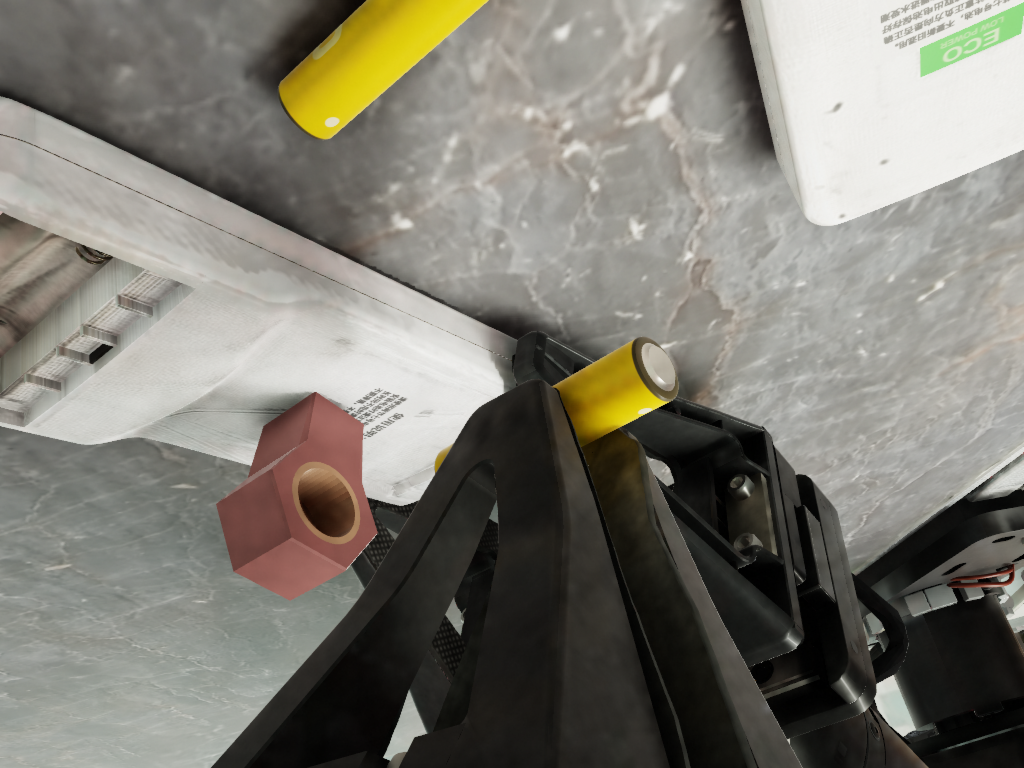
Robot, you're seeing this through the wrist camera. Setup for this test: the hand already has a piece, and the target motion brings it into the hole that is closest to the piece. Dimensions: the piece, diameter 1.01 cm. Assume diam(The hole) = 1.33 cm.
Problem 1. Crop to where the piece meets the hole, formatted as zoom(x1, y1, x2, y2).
zoom(140, 260, 630, 750)
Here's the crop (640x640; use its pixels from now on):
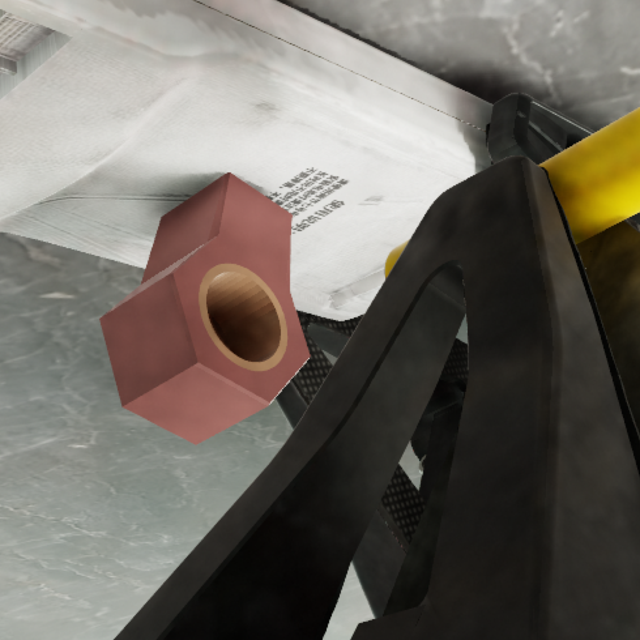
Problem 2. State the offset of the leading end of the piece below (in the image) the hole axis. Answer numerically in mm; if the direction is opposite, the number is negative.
7.2
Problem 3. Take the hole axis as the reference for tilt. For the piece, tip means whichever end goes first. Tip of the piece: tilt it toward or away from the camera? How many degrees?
Toward, 7°
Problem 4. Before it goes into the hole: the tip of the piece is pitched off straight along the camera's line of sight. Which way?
Away from the lens
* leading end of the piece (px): (407, 286)
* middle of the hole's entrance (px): (244, 316)
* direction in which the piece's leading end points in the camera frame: [-0.71, 0.42, 0.56]
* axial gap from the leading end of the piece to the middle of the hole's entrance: 25.4 mm
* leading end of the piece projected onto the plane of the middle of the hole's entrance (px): (269, 363)
